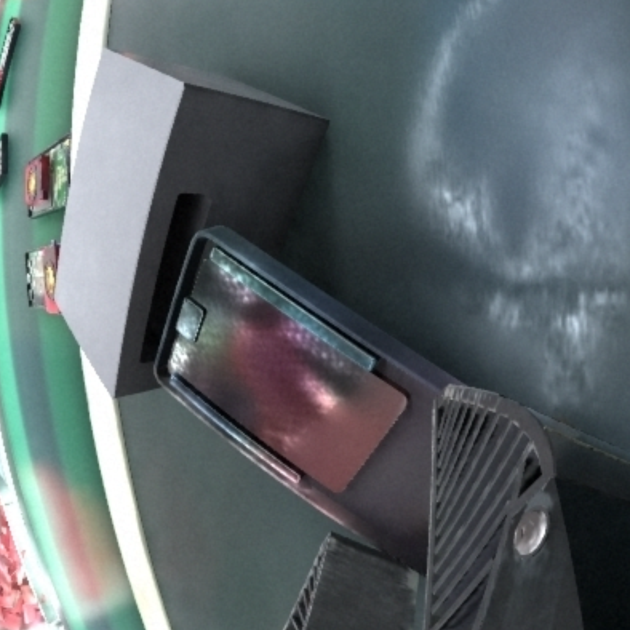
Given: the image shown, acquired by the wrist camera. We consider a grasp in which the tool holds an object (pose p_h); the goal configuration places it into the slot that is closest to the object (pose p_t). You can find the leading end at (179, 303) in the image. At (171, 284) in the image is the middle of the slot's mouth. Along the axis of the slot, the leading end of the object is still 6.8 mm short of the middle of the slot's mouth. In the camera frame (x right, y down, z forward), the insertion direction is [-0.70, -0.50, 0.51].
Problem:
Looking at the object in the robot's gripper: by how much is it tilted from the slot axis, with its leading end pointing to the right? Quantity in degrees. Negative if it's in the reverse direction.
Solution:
-8

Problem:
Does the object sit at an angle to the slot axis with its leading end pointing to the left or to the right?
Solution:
Left

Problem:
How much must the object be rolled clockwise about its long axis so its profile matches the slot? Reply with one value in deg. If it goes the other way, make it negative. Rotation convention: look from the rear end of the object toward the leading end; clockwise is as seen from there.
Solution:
2

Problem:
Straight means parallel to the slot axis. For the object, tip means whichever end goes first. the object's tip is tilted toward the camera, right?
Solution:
yes

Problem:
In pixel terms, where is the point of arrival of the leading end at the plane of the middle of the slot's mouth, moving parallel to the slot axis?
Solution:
(167, 290)

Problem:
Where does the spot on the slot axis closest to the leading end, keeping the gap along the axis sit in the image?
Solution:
(184, 298)
